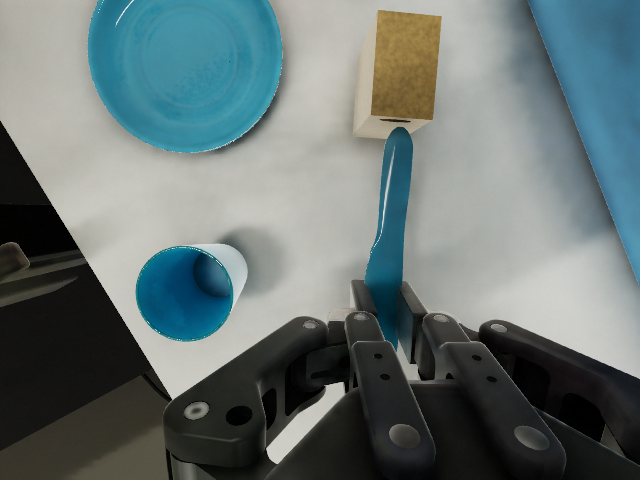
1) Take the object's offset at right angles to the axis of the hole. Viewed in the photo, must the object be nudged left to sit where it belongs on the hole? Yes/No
Yes
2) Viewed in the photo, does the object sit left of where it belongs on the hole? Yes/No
No
